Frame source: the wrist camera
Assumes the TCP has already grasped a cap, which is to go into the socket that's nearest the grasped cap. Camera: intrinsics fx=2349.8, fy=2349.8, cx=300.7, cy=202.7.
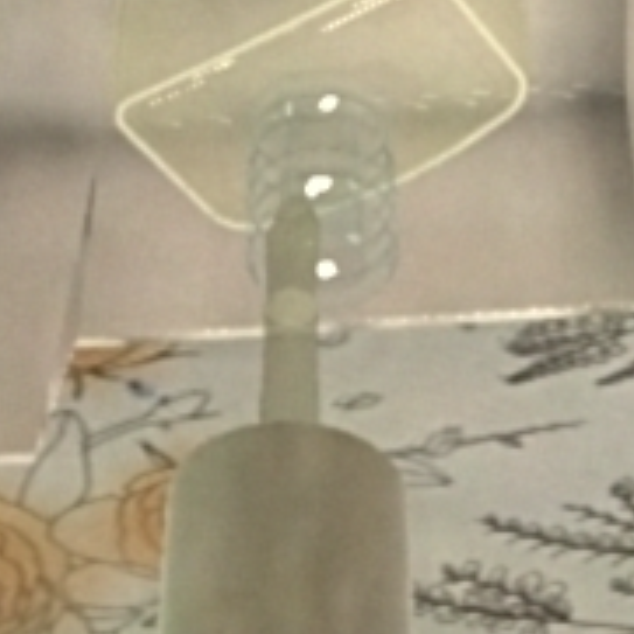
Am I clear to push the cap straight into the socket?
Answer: No. Swing the cap's rear end 4 degrees further from the camera, pivoting on its leading end. Move the cap 2.1 mm to the right and 7.3 mm further from the camera. Then slide it straight in.
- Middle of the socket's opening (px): (323, 267)
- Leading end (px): (293, 207)
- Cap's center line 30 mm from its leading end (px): (287, 536)
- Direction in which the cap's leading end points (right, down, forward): [0.01, -0.69, 0.73]
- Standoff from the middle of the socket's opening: 0.5 mm
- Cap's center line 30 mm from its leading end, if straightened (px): (295, 557)
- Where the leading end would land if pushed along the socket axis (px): (293, 202)
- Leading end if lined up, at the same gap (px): (323, 272)
